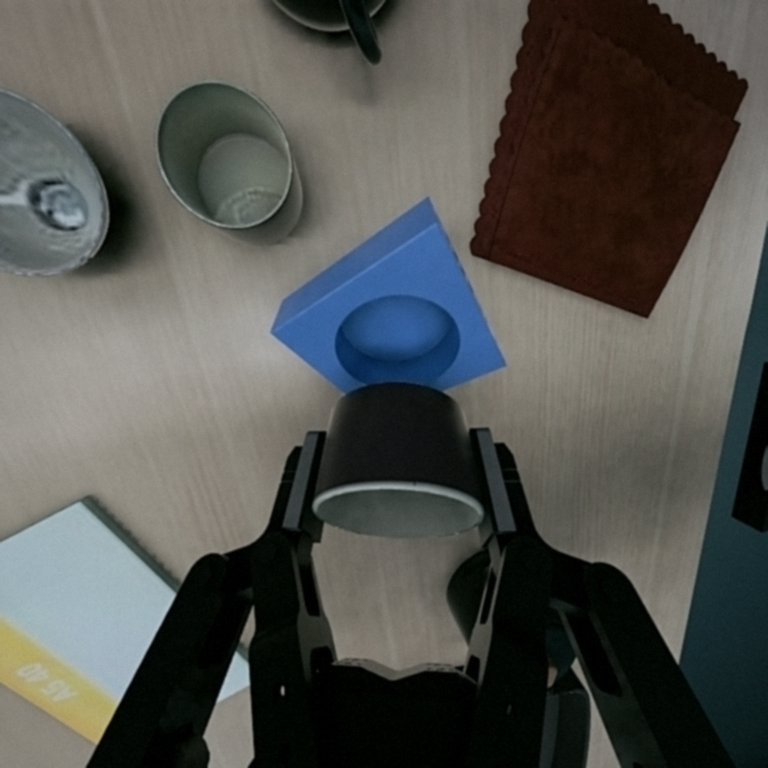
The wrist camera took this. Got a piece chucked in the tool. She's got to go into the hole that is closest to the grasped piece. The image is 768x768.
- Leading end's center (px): [397, 420]
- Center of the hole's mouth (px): [397, 350]
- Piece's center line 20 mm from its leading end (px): [396, 463]
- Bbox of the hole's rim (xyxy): [335, 294, 460, 390]
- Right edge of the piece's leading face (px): [461, 420]
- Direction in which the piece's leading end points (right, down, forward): [0.05, -0.76, 0.65]
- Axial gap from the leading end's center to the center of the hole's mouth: 35.4 mm
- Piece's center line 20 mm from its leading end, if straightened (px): [399, 463]
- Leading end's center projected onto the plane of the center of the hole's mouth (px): [394, 363]
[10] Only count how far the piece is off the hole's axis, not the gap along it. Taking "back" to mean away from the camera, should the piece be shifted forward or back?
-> forward
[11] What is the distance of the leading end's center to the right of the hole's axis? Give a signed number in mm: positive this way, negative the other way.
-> -1.9
